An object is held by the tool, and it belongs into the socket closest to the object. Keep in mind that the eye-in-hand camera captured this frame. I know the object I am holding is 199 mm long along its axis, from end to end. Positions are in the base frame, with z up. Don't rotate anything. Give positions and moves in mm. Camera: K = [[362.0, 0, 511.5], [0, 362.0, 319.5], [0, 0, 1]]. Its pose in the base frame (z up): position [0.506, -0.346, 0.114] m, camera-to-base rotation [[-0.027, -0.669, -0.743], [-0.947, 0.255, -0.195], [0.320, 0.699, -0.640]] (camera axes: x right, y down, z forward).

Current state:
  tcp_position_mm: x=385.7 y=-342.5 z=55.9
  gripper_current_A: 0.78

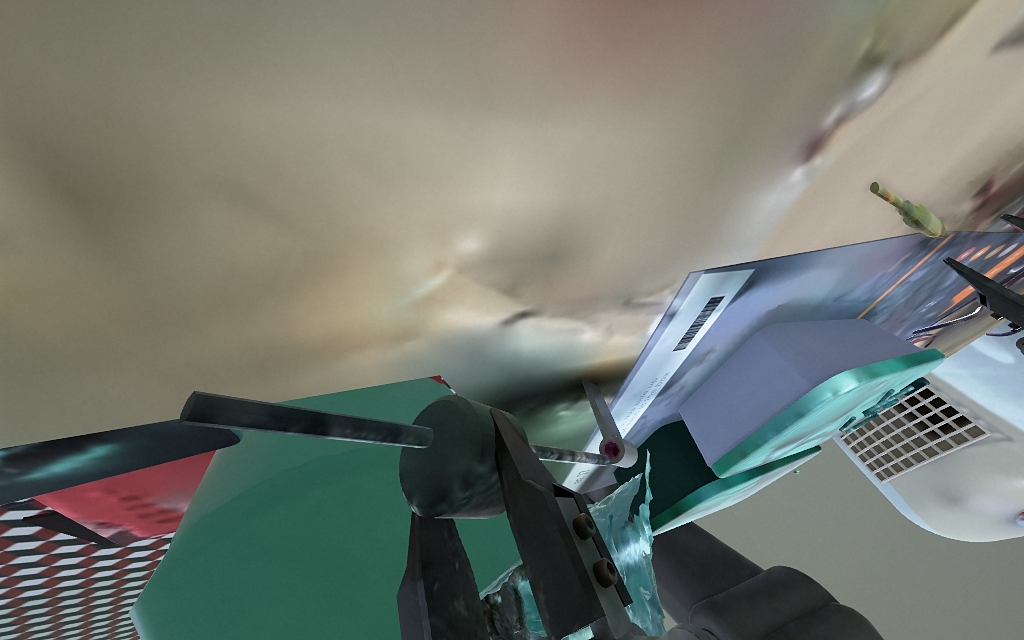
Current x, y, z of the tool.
x=385.7 y=-342.5 z=55.9
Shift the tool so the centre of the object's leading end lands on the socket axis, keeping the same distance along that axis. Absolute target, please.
x=389.6 y=-347.7 z=52.0
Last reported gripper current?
0.78 A
